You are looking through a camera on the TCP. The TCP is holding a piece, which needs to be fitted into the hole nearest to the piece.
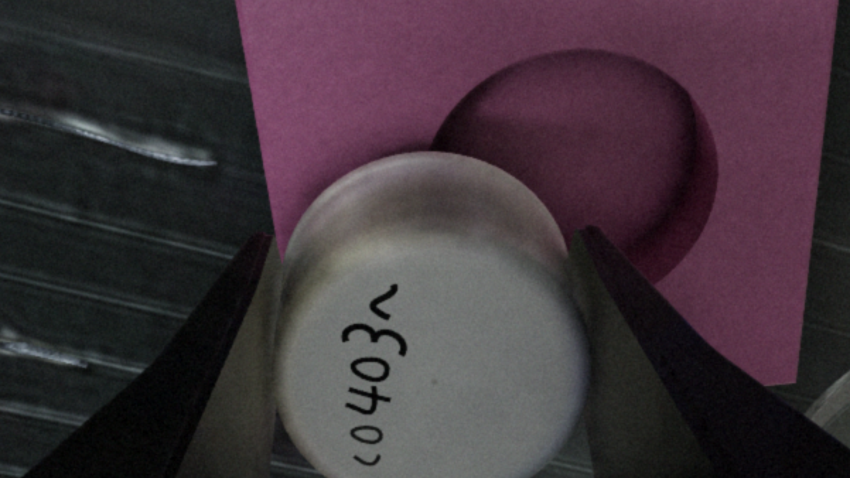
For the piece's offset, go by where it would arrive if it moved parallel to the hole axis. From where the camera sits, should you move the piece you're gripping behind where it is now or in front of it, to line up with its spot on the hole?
In front
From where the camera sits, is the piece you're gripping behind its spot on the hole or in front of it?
Behind
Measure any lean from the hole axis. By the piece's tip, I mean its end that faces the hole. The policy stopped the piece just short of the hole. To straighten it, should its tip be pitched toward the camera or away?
Its tip should be pitched toward the camera.
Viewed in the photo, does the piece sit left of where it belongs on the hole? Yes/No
Yes
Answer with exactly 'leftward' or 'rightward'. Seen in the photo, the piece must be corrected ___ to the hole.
rightward
